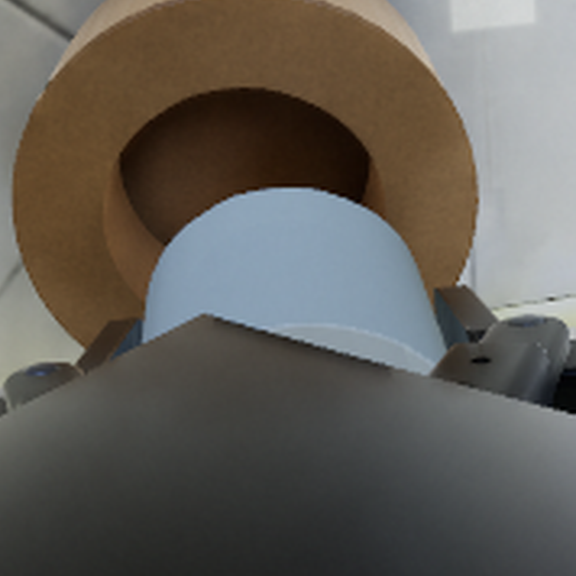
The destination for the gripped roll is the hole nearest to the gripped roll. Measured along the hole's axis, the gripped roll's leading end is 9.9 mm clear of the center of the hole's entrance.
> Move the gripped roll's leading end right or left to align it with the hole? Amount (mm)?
left, 7.7 mm
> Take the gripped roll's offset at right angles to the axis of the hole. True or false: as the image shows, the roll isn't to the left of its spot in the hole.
True
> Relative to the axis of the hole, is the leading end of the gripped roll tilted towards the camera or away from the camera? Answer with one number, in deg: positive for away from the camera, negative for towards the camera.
1
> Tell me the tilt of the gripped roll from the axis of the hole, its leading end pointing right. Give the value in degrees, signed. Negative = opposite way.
-1
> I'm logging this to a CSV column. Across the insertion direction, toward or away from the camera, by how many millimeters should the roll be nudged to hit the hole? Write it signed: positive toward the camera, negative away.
16.0
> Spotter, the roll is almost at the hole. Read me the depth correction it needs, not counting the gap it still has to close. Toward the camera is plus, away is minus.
+16.0 mm
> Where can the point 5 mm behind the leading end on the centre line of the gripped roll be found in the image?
(287, 326)
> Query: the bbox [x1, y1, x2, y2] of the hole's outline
[102, 87, 385, 339]
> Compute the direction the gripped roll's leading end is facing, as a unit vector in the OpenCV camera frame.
[-0.11, -0.47, 0.87]
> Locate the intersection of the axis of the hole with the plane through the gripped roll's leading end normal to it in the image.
(244, 246)
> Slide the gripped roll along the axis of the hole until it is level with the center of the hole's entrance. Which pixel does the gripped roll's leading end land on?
(283, 287)
